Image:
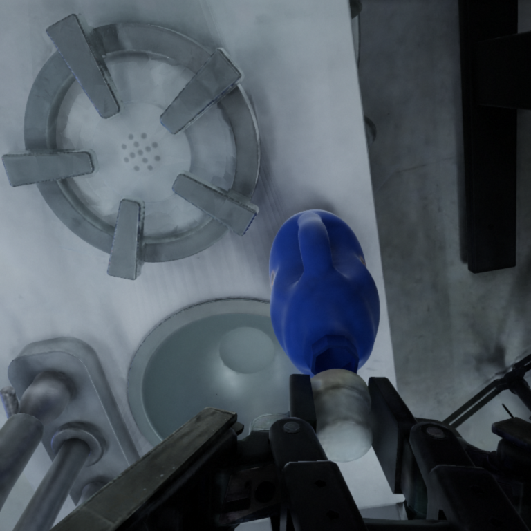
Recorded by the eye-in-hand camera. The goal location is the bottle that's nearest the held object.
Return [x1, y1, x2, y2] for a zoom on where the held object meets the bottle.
[250, 280, 420, 450]
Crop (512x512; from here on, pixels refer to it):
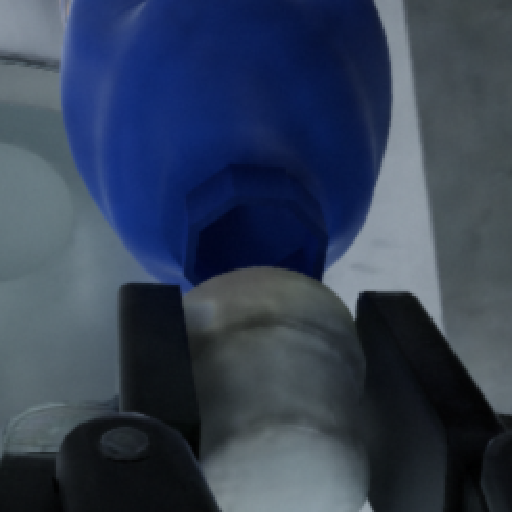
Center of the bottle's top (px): x=256, y=257
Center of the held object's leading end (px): x=257, y=345
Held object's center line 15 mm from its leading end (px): x=272, y=431
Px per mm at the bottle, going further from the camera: 6.3
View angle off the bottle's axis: 36°
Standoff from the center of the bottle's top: 13 mm
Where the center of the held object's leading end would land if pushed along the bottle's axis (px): x=246, y=282
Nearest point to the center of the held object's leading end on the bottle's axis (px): x=268, y=319
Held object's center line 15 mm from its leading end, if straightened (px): x=272, y=430

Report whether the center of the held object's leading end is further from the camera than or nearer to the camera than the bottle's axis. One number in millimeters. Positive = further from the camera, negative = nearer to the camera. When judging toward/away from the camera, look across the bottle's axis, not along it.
+4

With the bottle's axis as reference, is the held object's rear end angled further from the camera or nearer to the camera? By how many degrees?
1° further

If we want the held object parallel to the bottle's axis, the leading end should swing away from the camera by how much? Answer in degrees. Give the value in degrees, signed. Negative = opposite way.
+1

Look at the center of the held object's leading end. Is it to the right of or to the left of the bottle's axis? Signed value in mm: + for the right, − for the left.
-2

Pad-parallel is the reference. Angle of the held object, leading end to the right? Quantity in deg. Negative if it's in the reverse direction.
+1
